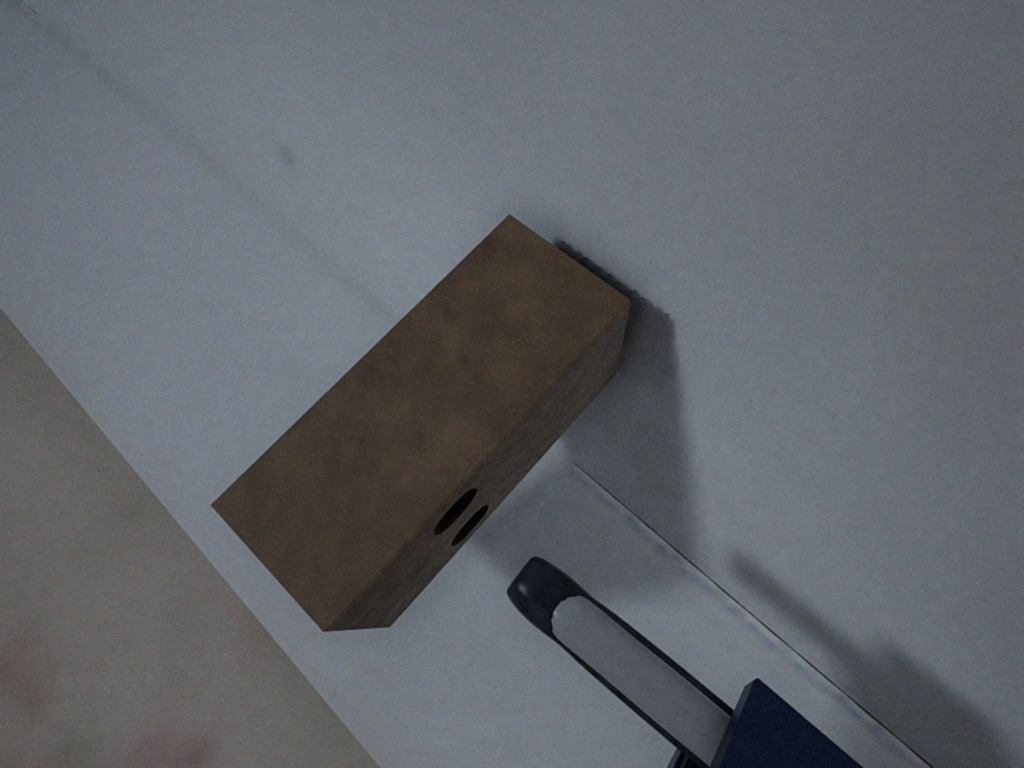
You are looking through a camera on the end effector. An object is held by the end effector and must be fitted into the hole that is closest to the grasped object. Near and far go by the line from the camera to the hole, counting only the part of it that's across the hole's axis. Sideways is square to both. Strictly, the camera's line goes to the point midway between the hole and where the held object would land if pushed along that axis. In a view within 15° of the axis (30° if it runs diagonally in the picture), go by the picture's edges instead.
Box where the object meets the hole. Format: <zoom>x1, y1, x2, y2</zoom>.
<zoom>320, 438, 650, 768</zoom>
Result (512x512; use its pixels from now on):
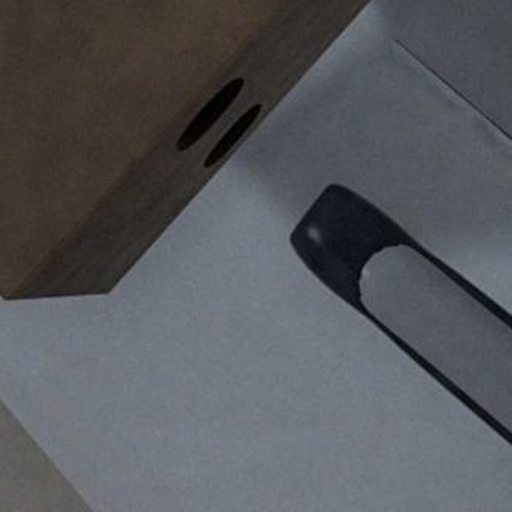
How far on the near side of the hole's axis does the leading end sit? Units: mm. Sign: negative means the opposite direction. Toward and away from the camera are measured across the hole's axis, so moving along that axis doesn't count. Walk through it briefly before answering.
Leading end at (309, 209), hole at (210, 114)
Gap along the axis ≈ 16.4 mm
Pushed straight in, it lands at (209, 115)
Its miss has a component of 0.7 px to the far side
Scale that way ≈ 1.89 px/mm
Offset = 0.7 / 1.89 = 0.4 mm
=> -0.4
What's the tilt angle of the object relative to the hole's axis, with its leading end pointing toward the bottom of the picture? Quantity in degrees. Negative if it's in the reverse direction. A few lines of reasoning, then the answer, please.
Leading end at (309, 209)
20 mm back along its center line: (449, 327)
If it were straight, that would be at (443, 336)
The difference has a component of 10.5 px toward the top of the picture
At about 9.23 px/mm, that's 10.5 / 9.23 = 1.1 mm
Its back end leans asin(1.1 / 20) = 3° that way, so its leading end points toward the bottom of the picture
=> +3
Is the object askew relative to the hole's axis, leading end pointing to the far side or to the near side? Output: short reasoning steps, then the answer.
If it were straight, the object would be seen about 85° from end-on
It's seen about 87° from end-on
Its back end leans 87 - 85 = 2° to the far side, so its leading end points to the near side
=> Near side
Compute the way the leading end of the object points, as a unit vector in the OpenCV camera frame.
[-0.78, -0.58, 0.25]
